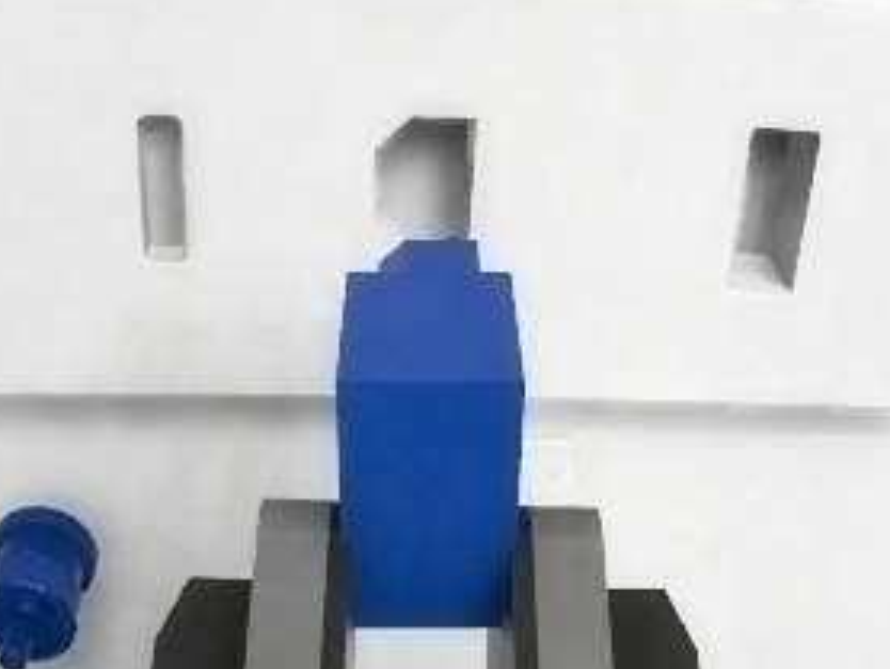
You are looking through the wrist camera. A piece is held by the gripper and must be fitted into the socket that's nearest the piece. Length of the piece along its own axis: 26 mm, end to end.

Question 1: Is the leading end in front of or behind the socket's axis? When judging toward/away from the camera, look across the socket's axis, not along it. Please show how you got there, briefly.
Leading end at (427, 328), socket at (422, 201)
Gap along the axis ≈ 30.1 mm
Pushed straight in, it lands at (420, 187)
Its miss has a component of 14.1 px toward the viewer
Scale that way ≈ 8.82 px/mm
Offset = 14.1 / 8.82 = 1.6 mm
So: in front
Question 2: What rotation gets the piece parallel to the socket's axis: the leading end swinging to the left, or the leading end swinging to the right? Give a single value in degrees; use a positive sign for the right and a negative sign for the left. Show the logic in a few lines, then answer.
Leading end at (427, 328)
20 mm back along its center line: (428, 461)
If it were straight, that would be at (433, 463)
The difference has a component of 5.1 px to the left
At about 13.94 px/mm, that's 5.1 / 13.94 = 0.4 mm
Its back end leans asin(0.4 / 20) = 1° that way, so its leading end points to the right
So: -1
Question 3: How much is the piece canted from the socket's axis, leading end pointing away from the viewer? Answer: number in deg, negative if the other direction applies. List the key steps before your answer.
Leading end at (427, 328)
20 mm back along its center line: (428, 461)
If it were straight, that would be at (433, 463)
The difference has a component of 1.9 px toward the viewer
At about 11.48 px/mm, that's 1.9 / 11.48 = 0.2 mm
Its back end leans asin(0.2 / 20) = 1° that way, so its leading end points away from the viewer
So: +1
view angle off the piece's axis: 28°
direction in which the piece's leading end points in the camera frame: [-0.06, -0.60, 0.80]
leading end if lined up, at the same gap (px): (429, 344)
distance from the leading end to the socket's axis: 1.6 mm
